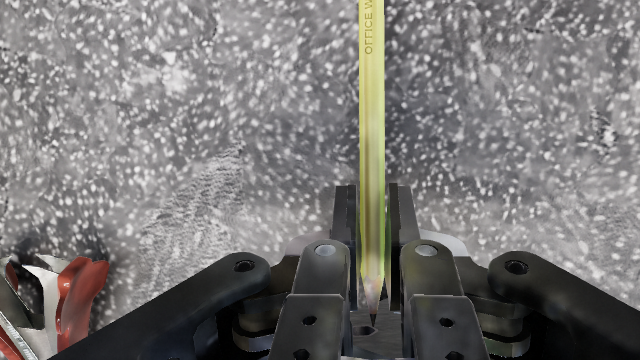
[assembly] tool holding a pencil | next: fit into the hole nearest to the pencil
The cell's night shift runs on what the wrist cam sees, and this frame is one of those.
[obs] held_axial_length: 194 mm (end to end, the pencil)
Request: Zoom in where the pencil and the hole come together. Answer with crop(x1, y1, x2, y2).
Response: crop(310, 220, 450, 360)
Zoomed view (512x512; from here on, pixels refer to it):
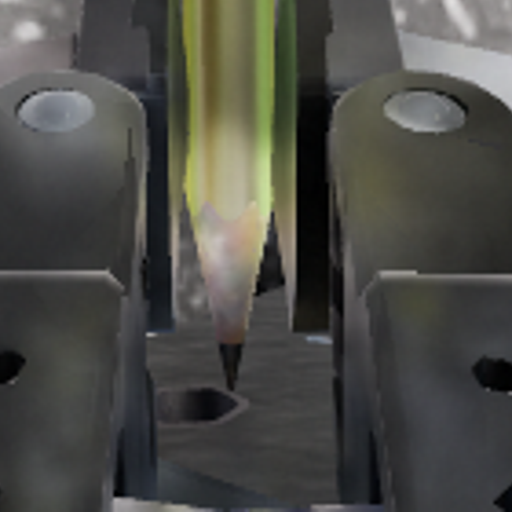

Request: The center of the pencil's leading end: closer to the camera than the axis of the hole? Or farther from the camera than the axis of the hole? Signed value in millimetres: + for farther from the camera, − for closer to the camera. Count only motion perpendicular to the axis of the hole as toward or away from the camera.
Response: 3.1

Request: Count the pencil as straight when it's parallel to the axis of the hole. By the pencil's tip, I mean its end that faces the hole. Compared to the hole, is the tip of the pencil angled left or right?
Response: Left.

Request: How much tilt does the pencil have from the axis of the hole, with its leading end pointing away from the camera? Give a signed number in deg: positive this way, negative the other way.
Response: 0.3

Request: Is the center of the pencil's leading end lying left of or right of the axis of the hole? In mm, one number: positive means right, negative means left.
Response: 3.8
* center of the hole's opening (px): (188, 405)
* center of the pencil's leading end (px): (231, 390)
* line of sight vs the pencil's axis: 69.8 degrees
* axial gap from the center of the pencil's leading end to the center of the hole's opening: 0.1 mm
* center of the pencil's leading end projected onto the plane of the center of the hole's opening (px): (231, 390)
